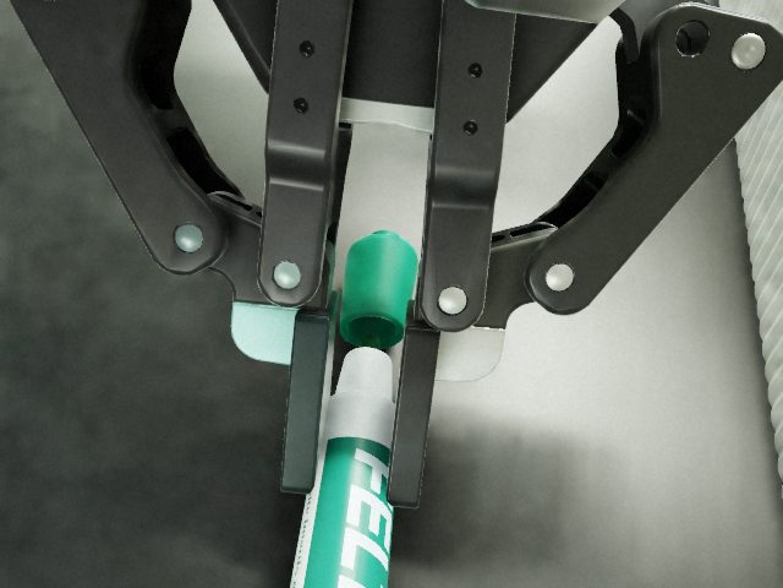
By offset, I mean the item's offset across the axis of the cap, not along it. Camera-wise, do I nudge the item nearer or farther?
farther

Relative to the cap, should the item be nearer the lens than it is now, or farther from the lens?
Farther

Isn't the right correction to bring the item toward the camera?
No

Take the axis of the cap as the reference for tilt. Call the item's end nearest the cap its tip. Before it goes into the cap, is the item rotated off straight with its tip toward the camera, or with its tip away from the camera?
It's rotated with its tip away from the camera.

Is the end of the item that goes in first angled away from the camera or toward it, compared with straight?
away

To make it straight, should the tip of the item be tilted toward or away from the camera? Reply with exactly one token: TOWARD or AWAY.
TOWARD
